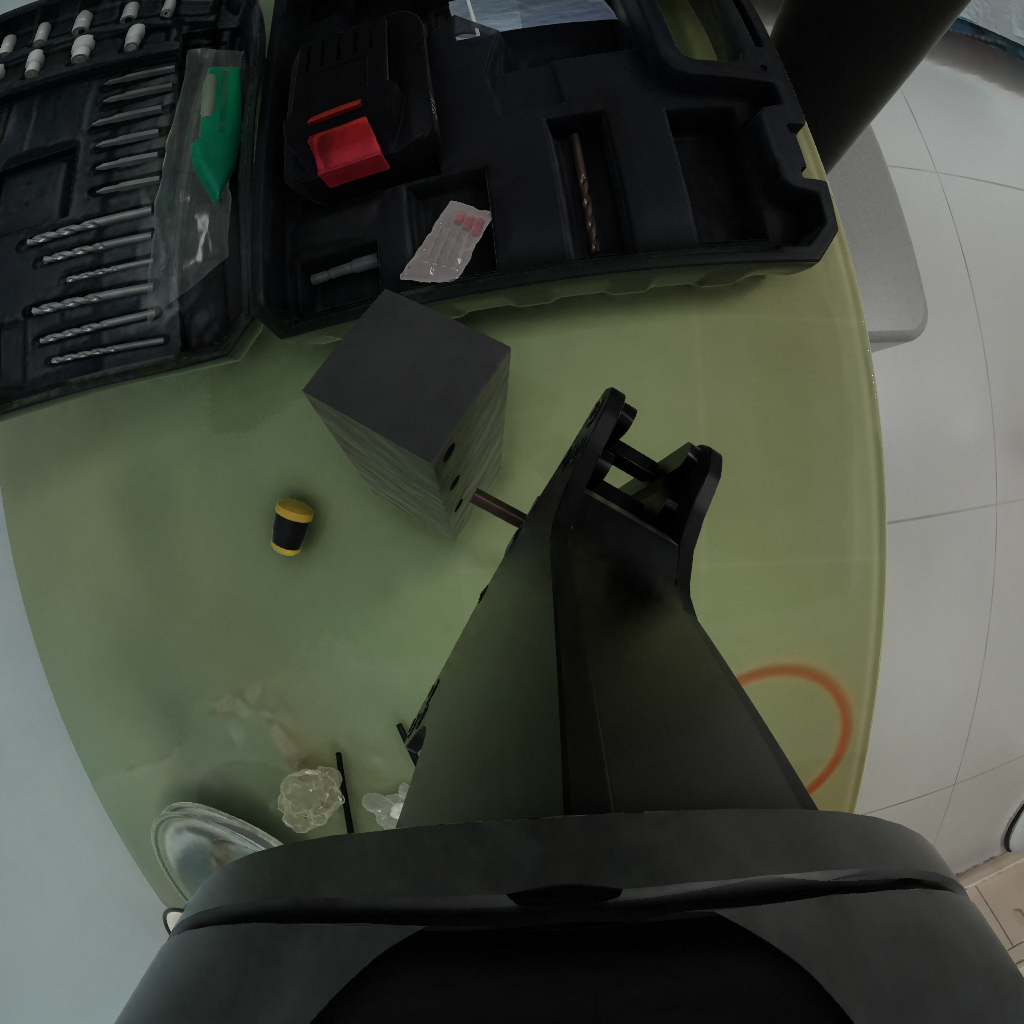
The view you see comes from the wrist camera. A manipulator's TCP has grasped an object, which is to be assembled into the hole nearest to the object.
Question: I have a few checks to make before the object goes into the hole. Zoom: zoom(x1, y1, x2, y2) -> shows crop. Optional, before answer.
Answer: zoom(410, 440, 530, 560)
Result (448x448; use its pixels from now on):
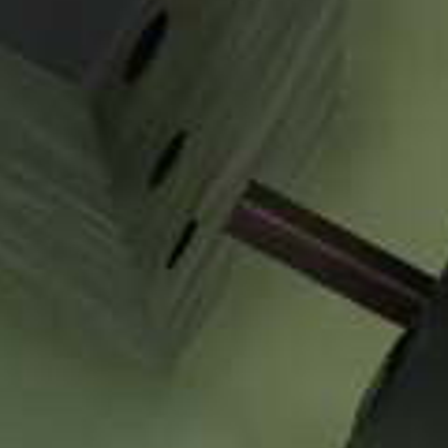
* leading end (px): x=235, y=204
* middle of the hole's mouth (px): x=166, y=161
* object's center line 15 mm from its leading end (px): x=389, y=287
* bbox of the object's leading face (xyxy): [220, 177, 250, 231]
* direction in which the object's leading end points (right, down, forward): [-0.87, -0.47, -0.17]
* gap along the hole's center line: 7.0 mm
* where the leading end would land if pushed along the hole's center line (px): x=164, y=164
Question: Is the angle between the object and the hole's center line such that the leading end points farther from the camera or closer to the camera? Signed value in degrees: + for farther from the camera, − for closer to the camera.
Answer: -15
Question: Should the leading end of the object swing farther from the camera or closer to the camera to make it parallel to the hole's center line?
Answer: farther
